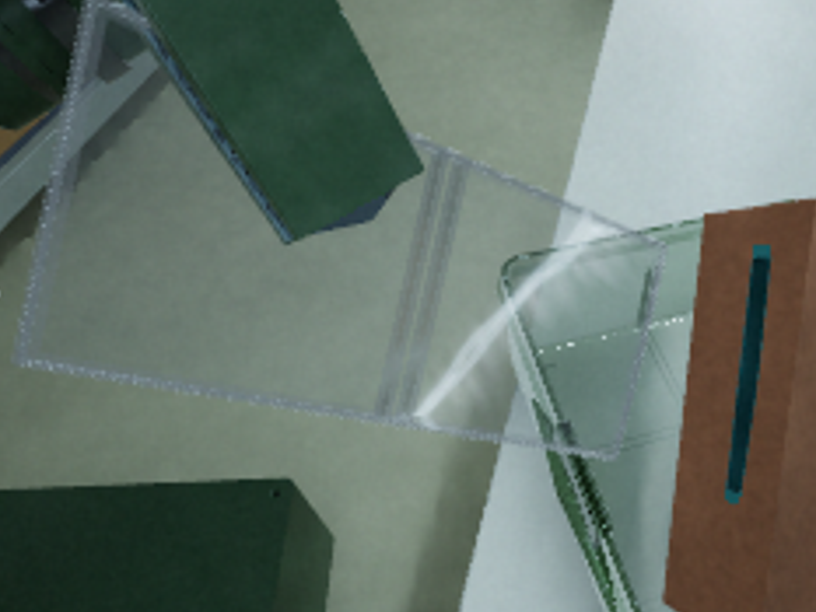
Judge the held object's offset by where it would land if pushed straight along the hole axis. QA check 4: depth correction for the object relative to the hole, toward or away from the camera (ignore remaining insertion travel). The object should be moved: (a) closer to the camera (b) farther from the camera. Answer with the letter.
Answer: a
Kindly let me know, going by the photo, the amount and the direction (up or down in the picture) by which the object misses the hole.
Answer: Up, 4.5 mm
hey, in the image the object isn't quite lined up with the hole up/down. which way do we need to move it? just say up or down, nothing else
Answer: down
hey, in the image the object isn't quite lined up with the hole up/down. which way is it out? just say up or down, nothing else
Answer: up
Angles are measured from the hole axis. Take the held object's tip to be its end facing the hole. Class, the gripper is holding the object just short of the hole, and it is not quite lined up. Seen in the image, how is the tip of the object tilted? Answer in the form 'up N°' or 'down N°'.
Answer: down 10°
